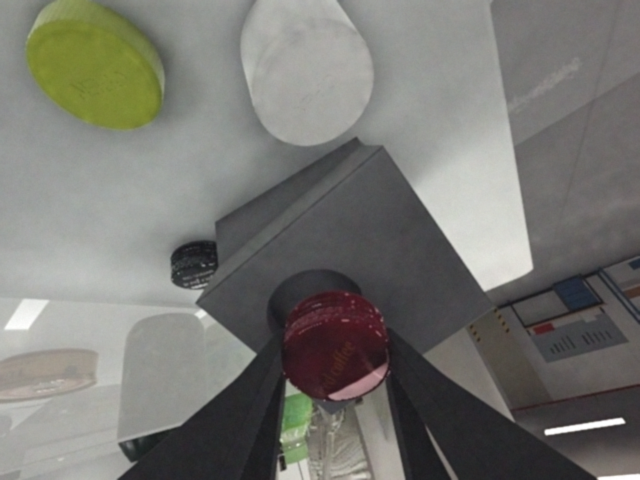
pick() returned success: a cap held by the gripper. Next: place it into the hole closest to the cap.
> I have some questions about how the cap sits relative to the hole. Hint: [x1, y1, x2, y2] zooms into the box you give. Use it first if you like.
[250, 230, 450, 430]
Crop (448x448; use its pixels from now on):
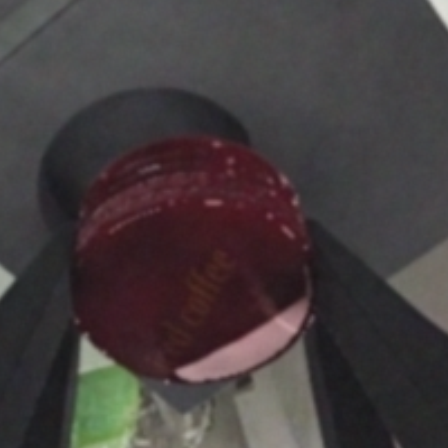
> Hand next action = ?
Swing the cap's rear end 5 deg to the right and 3 deg toward the viewer, pivoting on its leading end. Shift the cap 6.0 mm to the left. Then guide it straight in.
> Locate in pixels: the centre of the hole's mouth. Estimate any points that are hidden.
(150, 189)
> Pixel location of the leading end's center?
(189, 222)
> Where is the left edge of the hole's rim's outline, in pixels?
(38, 206)
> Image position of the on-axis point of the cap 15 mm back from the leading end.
(193, 291)
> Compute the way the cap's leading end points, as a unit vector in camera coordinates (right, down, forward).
[0.01, -0.39, 0.92]
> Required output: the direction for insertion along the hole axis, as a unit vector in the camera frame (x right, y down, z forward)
[-0.07, -0.33, 0.94]
